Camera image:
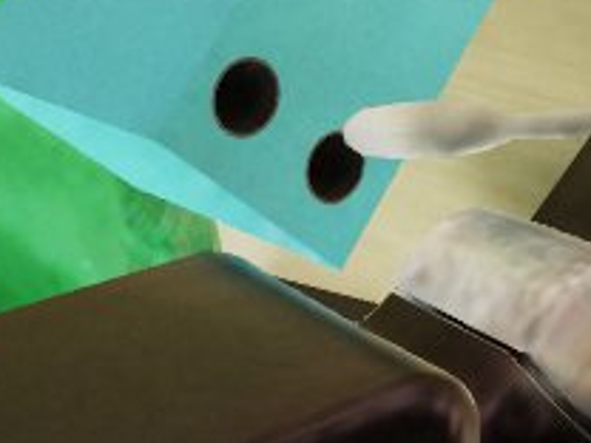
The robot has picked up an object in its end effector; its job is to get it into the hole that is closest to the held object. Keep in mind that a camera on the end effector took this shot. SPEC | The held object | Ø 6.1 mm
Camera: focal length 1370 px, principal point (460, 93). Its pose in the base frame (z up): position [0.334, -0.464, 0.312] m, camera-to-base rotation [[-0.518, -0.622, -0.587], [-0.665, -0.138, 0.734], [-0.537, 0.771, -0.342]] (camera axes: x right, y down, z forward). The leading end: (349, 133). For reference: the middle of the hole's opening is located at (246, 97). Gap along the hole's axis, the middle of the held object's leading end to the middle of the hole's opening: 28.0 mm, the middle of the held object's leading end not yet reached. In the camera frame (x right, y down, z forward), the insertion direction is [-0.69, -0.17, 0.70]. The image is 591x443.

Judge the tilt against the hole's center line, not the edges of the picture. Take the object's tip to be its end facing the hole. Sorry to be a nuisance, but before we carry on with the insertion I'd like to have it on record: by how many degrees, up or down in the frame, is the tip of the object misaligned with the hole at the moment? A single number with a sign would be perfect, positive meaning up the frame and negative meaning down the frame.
-14°

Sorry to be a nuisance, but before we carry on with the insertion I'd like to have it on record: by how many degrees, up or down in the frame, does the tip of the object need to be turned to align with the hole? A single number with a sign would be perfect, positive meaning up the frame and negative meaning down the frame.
+14°

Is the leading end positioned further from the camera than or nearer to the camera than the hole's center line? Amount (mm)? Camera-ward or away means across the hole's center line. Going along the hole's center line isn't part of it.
6.0 mm nearer

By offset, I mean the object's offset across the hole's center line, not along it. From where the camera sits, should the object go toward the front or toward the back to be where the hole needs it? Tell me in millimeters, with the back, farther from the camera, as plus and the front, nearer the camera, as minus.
+6.0 mm

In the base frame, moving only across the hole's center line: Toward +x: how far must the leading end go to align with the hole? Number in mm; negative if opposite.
-5.2

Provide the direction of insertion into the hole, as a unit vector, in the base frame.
[0.05, 1.00, 0.00]

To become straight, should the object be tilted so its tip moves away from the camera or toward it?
It should be tilted so its tip moves away from the camera.

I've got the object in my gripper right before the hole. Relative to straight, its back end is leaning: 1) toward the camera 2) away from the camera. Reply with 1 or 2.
2

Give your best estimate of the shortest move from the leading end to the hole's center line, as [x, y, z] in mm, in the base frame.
[-5.2, 0.3, -3.0]
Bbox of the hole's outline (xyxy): [214, 60, 277, 134]
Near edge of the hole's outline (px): (216, 88)
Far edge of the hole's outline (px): (275, 106)
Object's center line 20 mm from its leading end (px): (494, 127)
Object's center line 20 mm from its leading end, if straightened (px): (473, 170)
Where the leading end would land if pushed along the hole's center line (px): (208, 91)
